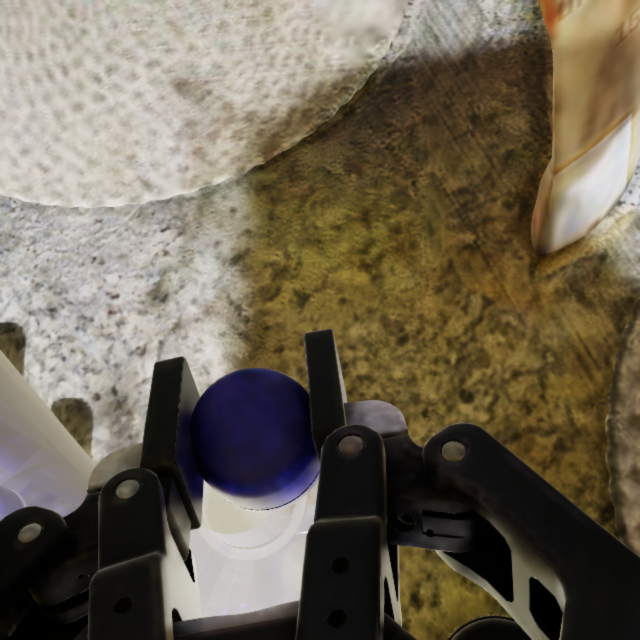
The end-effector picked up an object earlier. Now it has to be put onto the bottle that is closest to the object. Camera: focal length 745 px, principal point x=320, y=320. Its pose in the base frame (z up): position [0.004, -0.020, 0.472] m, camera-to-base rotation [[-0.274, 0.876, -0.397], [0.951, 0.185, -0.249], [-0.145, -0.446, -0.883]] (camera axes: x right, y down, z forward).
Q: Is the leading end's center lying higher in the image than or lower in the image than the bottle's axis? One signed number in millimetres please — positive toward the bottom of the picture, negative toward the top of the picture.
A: -6.2
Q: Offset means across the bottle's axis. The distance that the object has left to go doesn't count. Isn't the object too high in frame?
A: Yes
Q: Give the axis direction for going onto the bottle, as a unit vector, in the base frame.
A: [0.00, 0.00, -1.00]
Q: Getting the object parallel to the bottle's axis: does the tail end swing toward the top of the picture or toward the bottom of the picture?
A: Up
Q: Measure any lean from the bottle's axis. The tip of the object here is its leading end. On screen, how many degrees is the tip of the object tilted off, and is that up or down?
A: 3°, up
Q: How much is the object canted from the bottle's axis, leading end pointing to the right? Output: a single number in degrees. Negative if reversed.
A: -2
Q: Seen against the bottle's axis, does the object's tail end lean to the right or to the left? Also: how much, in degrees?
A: 2 degrees right
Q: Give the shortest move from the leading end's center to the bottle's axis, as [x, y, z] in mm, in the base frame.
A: [8.5, -7.0, 0.0]
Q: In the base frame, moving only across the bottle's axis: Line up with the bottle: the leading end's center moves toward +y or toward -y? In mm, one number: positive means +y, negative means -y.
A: -7.0
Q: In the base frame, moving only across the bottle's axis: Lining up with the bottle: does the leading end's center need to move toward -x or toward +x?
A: +x
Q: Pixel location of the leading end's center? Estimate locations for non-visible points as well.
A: x=265, y=448
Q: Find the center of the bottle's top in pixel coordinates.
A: x=233, y=480
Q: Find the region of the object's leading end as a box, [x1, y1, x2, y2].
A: [204, 389, 327, 512]
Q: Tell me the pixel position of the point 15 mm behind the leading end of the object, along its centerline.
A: x=253, y=433
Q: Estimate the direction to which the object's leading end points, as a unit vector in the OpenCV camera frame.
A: [0.11, 0.40, 0.91]
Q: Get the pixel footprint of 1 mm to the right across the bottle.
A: 3.9
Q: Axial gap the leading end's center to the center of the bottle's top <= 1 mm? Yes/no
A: No
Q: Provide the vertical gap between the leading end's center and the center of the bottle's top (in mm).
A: 5.0
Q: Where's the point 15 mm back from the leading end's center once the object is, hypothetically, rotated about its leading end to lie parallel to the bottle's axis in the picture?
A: x=251, y=429
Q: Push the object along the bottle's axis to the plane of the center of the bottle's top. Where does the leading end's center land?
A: x=269, y=454
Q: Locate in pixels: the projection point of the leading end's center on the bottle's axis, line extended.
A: x=228, y=475
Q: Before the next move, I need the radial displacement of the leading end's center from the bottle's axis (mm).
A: 11.0
